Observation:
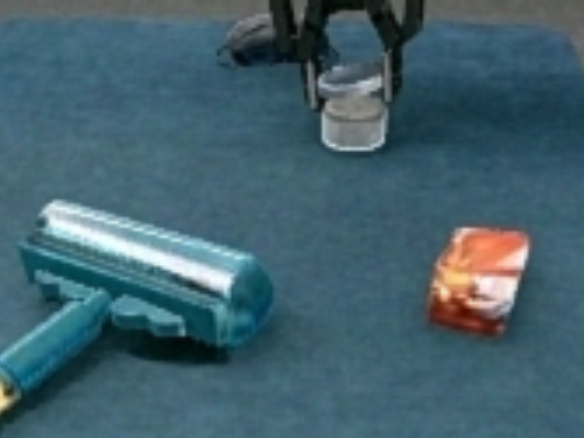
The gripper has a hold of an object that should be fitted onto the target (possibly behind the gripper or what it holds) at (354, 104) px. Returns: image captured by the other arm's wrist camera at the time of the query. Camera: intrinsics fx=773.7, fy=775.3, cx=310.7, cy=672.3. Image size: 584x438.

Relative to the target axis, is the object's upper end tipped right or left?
Left
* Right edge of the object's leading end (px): [387, 78]
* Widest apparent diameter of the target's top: 61 px
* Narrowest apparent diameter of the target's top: 22 px
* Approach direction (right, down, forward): [0.00, 0.59, 0.80]
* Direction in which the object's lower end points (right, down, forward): [0.17, 0.59, 0.79]
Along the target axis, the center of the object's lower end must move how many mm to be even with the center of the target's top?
Unclear from this far: about 0 to 33 mm. A closer look would help.
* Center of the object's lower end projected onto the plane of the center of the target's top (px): [351, 109]
